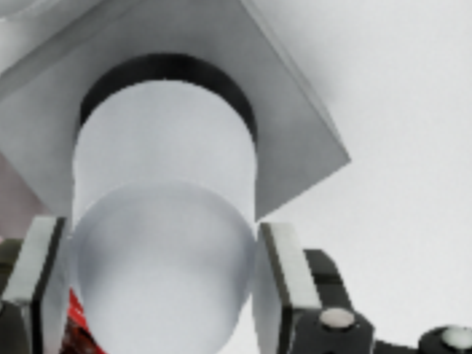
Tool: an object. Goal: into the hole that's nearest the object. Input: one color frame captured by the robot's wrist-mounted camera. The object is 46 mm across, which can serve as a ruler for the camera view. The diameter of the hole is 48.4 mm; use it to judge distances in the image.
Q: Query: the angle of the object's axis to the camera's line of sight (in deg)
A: 24
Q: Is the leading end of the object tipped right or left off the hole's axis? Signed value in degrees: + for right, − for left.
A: 0
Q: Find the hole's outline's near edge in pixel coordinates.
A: (168,52)
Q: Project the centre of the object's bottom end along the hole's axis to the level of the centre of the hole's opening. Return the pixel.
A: (165,151)
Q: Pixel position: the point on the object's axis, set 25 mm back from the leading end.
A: (164,209)
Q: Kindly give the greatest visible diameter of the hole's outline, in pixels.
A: 184
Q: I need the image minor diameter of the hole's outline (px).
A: 170
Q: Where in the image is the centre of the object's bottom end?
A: (164,165)
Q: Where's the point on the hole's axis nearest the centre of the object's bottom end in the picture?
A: (165,155)
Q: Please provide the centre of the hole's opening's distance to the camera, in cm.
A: 23.1 cm
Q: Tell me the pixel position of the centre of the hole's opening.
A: (165,141)
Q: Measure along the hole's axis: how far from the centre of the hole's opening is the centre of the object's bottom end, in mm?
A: 9.2 mm
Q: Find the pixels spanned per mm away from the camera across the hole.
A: 3.5
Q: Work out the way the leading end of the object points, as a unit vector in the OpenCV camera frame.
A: [0.03, -0.31, 0.95]
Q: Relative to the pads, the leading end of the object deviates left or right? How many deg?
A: 0°
